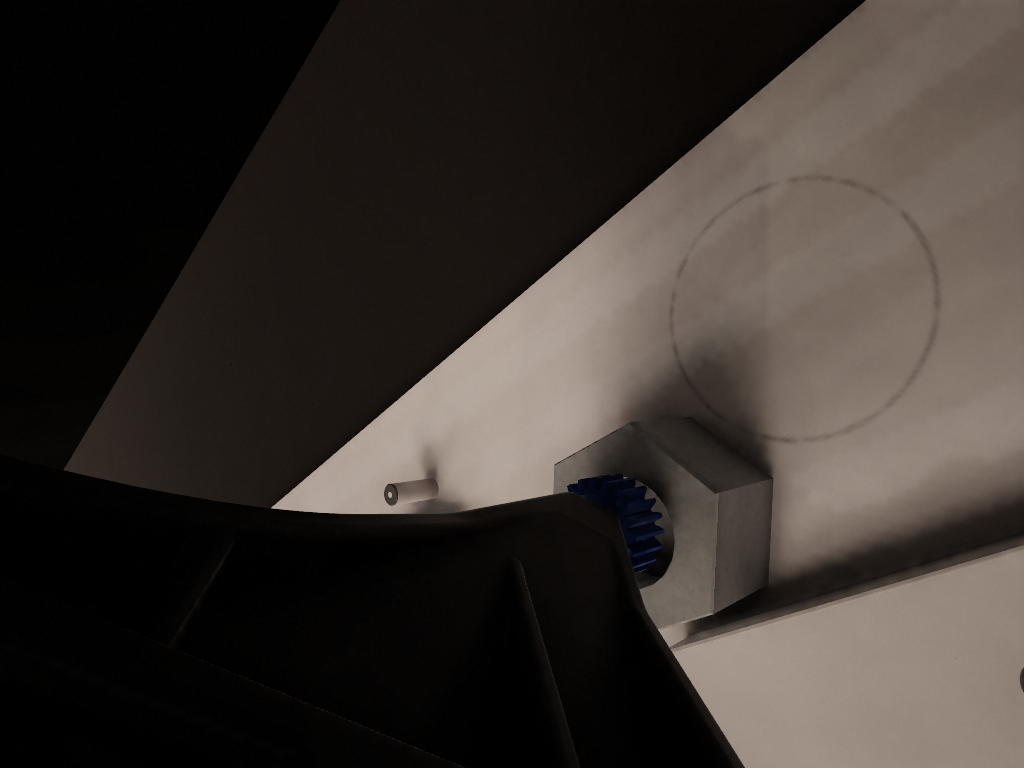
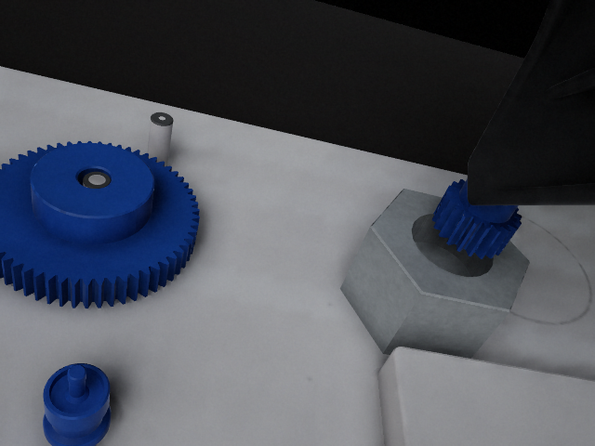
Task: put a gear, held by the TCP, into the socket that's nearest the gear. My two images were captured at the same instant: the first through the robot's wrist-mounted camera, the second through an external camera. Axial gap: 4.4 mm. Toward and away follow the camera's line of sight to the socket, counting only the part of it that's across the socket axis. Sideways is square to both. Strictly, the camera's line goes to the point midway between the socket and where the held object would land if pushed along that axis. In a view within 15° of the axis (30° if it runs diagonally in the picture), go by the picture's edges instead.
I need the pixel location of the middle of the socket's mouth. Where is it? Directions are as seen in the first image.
[624, 532]
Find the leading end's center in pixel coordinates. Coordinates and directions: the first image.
[620, 523]
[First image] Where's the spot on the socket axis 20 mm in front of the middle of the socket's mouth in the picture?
[570, 548]
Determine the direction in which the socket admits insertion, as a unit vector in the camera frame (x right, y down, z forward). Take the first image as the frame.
[0.69, 0.00, 0.73]
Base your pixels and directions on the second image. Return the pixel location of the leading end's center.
[467, 231]
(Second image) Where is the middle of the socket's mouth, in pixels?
[452, 243]
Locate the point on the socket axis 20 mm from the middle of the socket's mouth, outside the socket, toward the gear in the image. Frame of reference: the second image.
[484, 193]
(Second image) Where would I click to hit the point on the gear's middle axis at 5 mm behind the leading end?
[475, 218]
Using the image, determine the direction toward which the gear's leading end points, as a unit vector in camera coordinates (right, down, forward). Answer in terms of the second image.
[-0.25, 0.72, 0.64]
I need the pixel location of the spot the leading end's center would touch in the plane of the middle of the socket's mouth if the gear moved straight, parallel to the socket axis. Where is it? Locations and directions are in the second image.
[460, 241]
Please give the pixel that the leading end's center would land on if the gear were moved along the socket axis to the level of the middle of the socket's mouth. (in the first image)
[631, 520]
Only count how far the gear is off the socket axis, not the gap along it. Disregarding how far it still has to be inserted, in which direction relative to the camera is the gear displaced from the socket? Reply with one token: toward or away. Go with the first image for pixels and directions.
toward
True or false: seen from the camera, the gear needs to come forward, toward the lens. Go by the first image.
False
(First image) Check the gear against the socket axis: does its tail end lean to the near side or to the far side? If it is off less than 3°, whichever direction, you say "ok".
ok
